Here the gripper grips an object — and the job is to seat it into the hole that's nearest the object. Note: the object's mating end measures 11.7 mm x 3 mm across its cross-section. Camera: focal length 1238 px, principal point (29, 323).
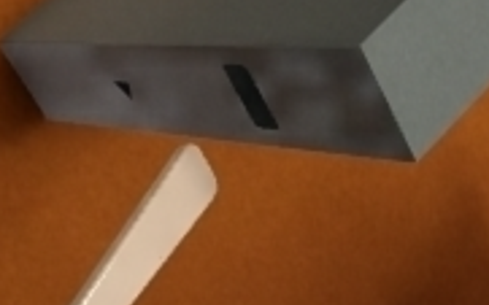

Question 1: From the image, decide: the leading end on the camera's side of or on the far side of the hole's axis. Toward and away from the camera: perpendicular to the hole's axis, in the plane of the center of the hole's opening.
camera's side
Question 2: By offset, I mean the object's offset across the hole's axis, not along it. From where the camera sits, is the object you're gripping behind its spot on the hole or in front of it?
In front
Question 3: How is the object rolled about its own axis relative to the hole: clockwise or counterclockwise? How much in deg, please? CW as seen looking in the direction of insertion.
counterclockwise, 0.6 degrees
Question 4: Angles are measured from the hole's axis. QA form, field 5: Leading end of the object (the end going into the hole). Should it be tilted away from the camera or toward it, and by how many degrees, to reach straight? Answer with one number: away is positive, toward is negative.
-18.1°
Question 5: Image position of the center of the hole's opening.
(250, 97)
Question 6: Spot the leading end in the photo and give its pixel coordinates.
(202, 163)
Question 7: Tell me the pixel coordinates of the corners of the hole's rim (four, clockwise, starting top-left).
(220, 63), (244, 64), (280, 130), (256, 127)
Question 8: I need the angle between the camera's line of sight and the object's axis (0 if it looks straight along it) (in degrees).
47.2 degrees
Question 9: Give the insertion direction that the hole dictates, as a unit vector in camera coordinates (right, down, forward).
[0.69, -0.68, 0.25]
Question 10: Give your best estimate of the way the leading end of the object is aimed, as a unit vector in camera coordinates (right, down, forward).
[0.51, -0.67, 0.53]
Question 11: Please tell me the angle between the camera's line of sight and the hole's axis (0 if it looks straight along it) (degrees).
61.3 degrees
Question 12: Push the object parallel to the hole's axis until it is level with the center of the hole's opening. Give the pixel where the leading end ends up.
(279, 88)
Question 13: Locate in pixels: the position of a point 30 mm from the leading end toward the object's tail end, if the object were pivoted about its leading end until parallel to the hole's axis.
(92, 271)
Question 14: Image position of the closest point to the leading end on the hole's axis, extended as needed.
(176, 169)
